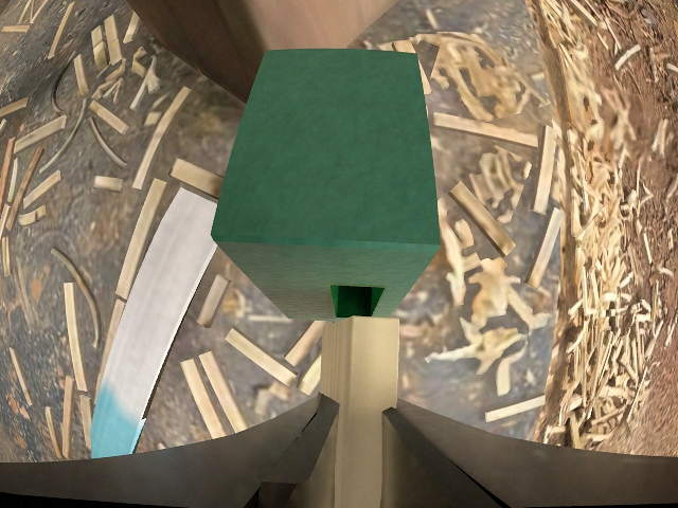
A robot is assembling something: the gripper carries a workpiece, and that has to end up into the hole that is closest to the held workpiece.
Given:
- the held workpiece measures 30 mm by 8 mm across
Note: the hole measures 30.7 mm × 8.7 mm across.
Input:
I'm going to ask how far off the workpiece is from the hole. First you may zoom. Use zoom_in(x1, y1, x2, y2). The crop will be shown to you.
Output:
zoom_in(190, 178, 520, 508)
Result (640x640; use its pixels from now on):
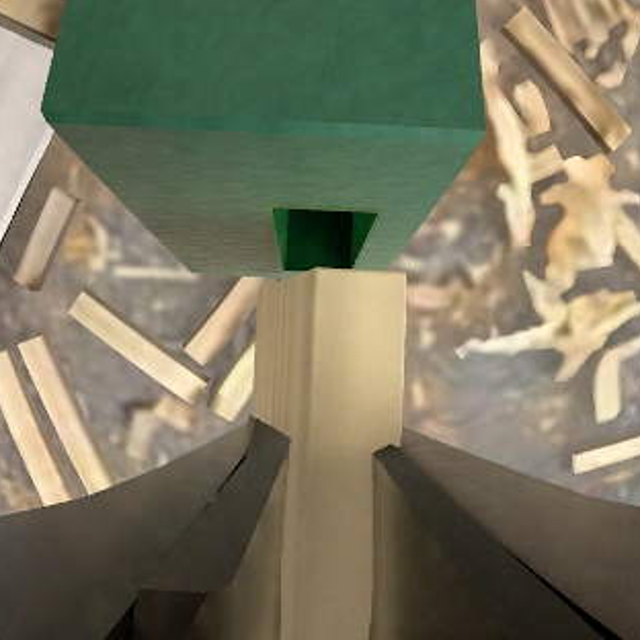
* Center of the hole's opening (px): [319, 248]
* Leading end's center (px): [317, 281]
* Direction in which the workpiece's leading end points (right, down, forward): [0.05, -0.96, 0.28]
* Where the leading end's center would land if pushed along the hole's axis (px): [319, 247]
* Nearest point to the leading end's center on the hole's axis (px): [318, 282]
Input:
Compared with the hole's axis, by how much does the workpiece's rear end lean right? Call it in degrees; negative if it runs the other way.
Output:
1
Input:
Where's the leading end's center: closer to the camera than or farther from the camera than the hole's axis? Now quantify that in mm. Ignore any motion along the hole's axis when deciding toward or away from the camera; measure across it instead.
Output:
0.2 mm closer
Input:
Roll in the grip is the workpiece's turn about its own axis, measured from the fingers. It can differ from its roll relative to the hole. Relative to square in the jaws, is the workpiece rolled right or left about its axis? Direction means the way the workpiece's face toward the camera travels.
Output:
Right
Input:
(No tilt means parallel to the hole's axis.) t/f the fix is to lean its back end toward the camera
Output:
true
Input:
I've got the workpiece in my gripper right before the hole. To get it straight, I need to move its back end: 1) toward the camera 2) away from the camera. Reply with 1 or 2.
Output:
1
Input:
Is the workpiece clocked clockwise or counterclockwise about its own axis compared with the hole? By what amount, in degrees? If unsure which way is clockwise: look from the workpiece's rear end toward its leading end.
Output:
13° clockwise
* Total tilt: 4°
